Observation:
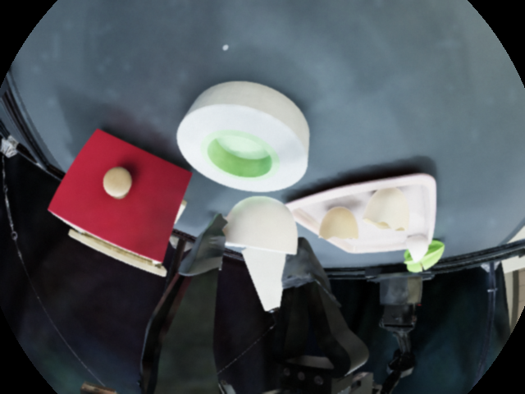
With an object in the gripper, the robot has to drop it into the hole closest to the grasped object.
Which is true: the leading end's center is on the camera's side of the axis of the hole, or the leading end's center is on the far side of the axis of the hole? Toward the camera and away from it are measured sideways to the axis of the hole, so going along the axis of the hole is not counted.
camera's side
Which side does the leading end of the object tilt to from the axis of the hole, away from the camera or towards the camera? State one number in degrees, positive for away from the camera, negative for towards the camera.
-10
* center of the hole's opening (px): [238, 159]
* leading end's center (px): [266, 198]
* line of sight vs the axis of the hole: 55°
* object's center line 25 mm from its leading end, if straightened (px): [256, 244]
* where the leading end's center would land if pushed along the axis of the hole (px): [273, 162]
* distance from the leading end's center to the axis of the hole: 21.1 mm
